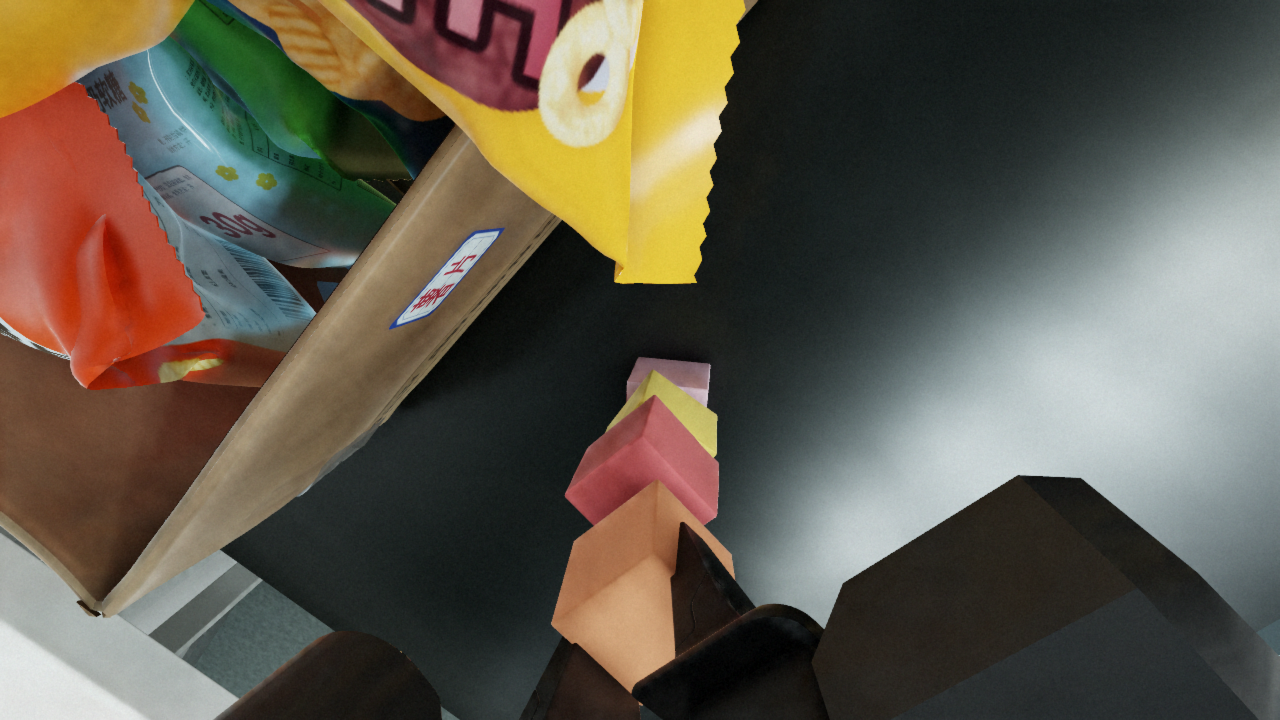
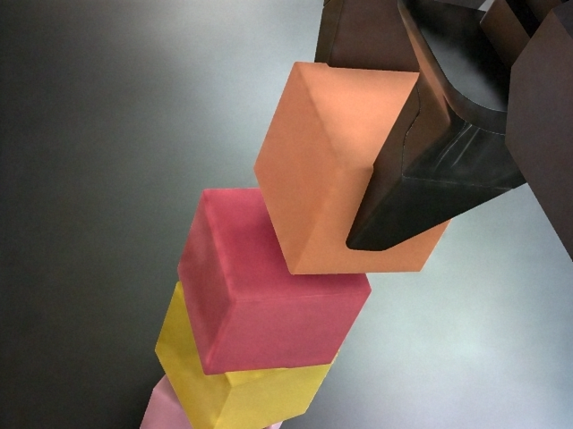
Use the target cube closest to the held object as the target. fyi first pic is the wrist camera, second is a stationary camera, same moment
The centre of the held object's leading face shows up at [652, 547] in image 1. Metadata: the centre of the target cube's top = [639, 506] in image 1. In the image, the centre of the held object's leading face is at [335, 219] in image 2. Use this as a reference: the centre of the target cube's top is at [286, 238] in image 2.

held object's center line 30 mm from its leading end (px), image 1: [647, 619]
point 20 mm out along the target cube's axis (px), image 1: [629, 545]
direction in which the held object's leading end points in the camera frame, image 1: [0.06, -0.32, 0.95]
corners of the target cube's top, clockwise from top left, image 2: [200, 187], [333, 183], [375, 291], [233, 301]
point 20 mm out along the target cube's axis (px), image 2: [309, 186]
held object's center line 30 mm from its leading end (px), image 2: [378, 130]
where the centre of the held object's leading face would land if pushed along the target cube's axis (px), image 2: [324, 242]
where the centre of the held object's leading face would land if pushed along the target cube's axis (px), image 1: [655, 530]

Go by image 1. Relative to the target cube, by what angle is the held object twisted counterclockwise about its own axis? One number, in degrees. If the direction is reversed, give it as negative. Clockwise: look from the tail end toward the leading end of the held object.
-1

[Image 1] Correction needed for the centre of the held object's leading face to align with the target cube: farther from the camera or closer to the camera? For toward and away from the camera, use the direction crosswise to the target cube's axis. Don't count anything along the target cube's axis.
closer

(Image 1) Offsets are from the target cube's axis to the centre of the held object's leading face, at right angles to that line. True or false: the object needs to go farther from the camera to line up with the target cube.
False

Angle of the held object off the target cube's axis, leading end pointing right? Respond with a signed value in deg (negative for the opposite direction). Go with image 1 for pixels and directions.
-4

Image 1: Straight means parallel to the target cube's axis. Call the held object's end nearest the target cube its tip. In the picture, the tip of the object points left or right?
left

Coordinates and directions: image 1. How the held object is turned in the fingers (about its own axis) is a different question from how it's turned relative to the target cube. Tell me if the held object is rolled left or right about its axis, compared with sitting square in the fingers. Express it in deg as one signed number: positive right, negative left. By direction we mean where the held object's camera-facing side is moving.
0
